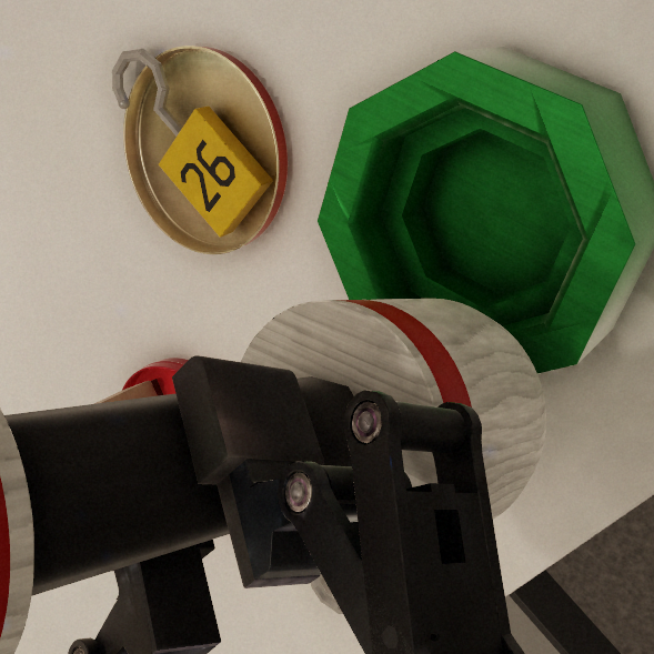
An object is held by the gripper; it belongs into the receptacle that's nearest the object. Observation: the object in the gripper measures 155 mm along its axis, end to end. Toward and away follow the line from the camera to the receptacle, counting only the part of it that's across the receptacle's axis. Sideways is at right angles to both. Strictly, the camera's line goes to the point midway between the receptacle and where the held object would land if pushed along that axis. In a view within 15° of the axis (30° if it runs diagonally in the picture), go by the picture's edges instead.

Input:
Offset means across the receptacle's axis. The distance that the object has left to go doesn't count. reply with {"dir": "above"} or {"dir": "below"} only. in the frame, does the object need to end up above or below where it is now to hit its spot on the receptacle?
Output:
{"dir": "above"}

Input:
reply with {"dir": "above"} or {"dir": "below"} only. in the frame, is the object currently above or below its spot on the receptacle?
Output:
{"dir": "below"}

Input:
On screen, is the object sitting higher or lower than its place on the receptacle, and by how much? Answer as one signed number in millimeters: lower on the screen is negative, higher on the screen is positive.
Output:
-34 mm

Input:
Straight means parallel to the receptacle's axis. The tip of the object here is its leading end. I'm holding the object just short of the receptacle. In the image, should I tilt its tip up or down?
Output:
Up
